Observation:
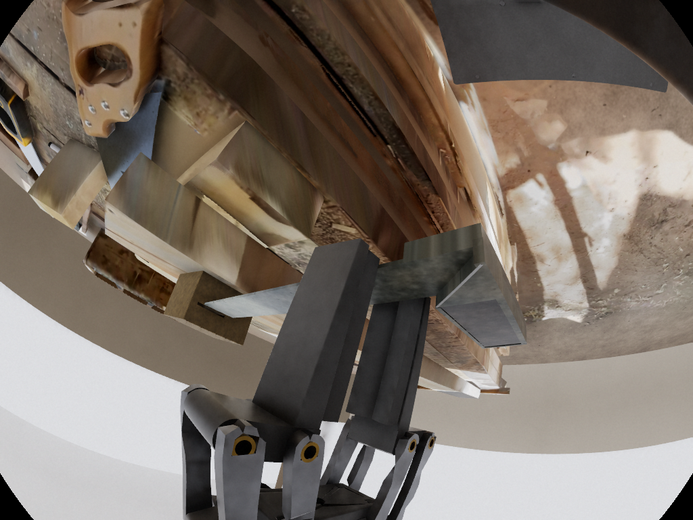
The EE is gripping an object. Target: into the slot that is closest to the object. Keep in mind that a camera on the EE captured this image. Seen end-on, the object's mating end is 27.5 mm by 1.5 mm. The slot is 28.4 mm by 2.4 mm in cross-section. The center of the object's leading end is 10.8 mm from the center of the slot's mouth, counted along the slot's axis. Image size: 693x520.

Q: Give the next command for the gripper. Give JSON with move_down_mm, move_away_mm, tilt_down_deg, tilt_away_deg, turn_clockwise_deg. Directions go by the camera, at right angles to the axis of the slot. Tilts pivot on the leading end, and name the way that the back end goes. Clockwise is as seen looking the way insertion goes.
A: {"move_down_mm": 0.4, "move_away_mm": -1.7, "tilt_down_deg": 5, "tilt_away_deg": 6, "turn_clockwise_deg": 0}

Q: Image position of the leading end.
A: (219, 310)

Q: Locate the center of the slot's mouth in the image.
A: (211, 310)

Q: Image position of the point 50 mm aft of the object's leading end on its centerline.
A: (247, 306)

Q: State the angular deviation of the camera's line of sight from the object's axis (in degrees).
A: 22.8°

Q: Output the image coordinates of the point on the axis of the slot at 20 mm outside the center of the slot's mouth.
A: (222, 311)

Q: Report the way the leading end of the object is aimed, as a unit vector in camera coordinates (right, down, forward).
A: [-0.75, 0.20, 0.64]

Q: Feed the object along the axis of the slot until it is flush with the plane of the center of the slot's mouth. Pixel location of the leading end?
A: (213, 309)
